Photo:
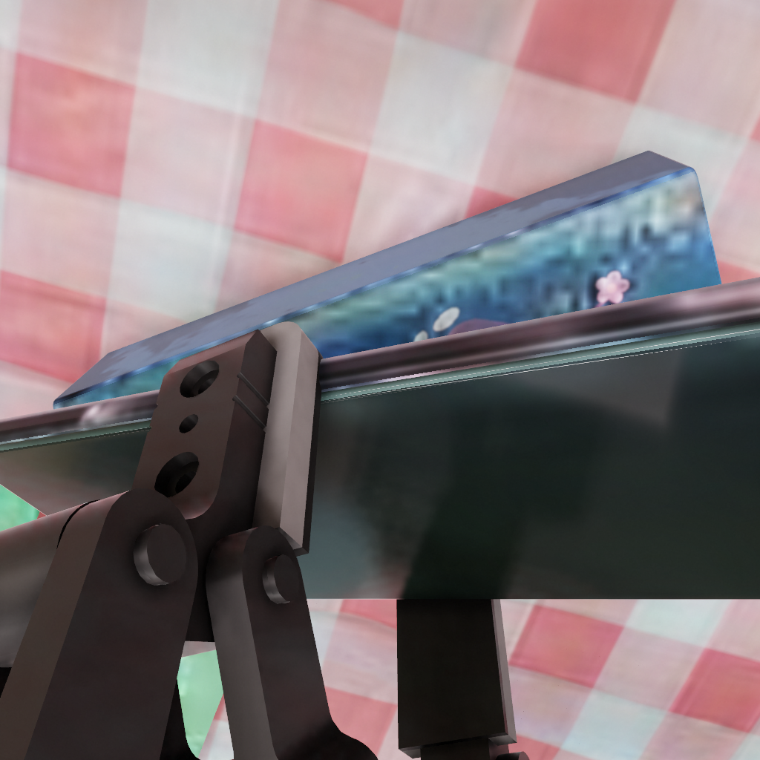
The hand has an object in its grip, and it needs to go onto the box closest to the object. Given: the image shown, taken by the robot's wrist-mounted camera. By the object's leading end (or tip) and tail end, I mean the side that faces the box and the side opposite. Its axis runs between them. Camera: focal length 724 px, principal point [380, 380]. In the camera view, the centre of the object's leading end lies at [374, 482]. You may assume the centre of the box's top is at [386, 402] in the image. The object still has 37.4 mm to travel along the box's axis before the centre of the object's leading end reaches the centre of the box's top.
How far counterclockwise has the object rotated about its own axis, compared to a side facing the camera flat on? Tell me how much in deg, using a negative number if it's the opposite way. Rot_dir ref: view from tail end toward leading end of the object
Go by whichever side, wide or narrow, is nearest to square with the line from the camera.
34

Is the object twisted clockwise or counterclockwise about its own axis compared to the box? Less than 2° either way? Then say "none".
none

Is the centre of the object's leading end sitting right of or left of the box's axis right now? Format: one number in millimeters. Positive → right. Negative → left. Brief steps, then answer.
Leading end at [374, 482], box at [386, 402]
Gap along the axis ≈ 37.4 mm
Pushed straight on, it lands at [385, 401]
Its miss has a component of 1.2 px left
Scale that way ≈ 4.16 px/mm
Offset = 1.2 / 4.16 = 0.3 mm
=> -0.3

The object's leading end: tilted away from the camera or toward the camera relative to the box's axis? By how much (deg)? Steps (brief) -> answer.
Leading end at [374, 482]
10 mm back along its center line: [363, 529]
If it were straight, that would be at [370, 511]
The difference has a component of 22.6 px away from the camera
At about 4.62 px/mm, that's 22.6 / 4.62 = 4.9 mm
Its tail end leans asin(4.9 / 10) = 29° that way, so its leading end points toward the camera
=> toward, 29°

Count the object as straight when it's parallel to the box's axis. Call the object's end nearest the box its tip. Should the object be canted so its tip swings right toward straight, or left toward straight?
Left

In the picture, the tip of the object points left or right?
right

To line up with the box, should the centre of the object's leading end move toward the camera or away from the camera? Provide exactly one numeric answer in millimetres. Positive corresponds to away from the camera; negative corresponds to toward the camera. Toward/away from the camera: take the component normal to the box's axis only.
0.2

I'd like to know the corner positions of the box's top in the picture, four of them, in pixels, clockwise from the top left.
[49, 404], [699, 168], [750, 399], [153, 576]

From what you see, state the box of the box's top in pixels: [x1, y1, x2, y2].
[49, 168, 750, 576]

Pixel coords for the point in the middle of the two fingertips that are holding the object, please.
[367, 478]
